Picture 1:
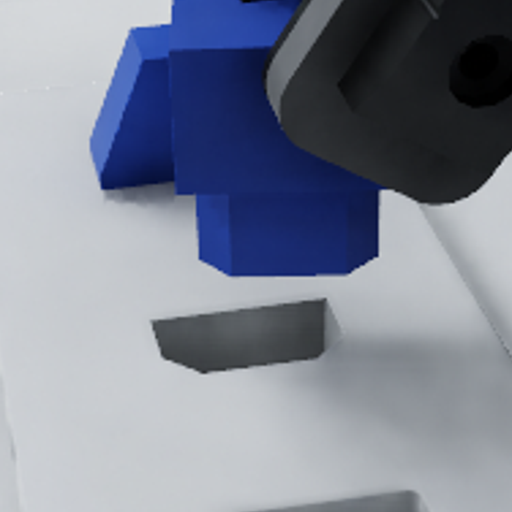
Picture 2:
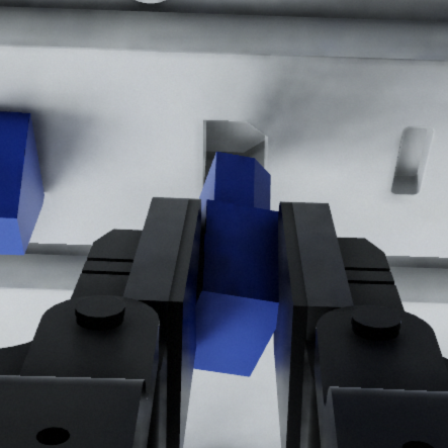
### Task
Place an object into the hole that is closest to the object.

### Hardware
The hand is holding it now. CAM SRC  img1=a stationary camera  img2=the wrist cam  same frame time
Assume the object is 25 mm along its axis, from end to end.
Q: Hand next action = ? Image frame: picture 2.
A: Shift the object 4 mm to the far side. Then push it straight in.
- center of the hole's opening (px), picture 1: (249, 336)
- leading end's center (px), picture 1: (287, 251)
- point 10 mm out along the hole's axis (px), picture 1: (248, 254)
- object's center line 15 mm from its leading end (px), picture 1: (286, 118)
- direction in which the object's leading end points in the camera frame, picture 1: [0.07, 0.84, 0.54]
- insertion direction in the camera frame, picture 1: [0.06, 0.84, 0.54]
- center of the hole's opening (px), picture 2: (234, 159)
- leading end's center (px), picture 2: (232, 191)
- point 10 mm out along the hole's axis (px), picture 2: (233, 208)
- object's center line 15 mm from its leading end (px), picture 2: (229, 273)
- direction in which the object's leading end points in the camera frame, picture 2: [0.03, -0.74, 0.67]
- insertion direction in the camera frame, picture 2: [0.03, -0.74, 0.68]
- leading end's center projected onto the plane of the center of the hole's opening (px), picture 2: (234, 143)
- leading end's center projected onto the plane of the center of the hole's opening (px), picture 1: (287, 330)
